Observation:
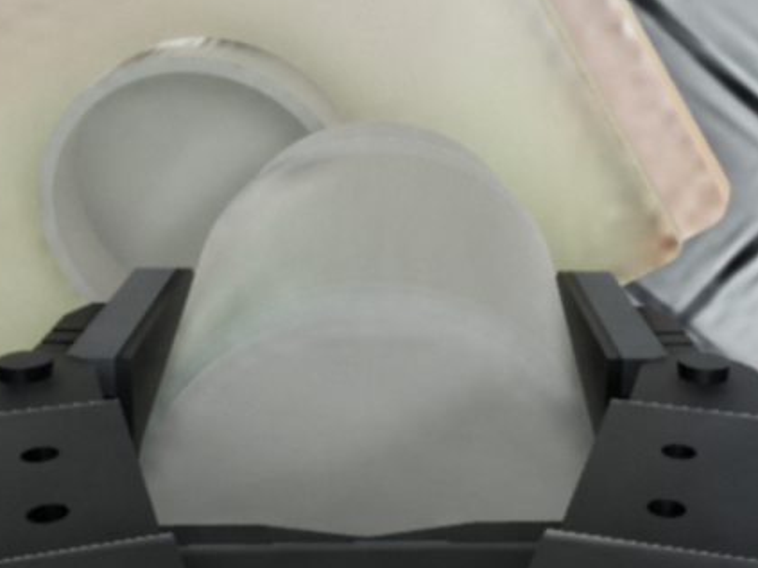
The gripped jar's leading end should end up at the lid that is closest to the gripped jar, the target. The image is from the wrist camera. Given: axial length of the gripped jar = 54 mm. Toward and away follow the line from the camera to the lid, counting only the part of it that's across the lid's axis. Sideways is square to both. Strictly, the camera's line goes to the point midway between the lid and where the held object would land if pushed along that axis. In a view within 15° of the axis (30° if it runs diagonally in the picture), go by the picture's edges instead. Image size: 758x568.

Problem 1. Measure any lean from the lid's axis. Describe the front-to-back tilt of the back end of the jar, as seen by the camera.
Leaning away from the camera

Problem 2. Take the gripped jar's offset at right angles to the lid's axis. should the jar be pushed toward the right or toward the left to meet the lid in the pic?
toward the left

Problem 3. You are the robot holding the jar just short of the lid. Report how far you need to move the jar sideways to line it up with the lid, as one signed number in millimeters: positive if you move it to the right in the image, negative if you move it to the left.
-26.6 mm

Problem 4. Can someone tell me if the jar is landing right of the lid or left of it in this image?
It's landing right of it.

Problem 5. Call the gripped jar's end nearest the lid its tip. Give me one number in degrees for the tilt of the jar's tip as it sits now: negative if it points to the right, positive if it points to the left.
+5°

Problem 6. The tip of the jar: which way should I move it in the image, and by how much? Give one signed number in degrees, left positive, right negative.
-5°
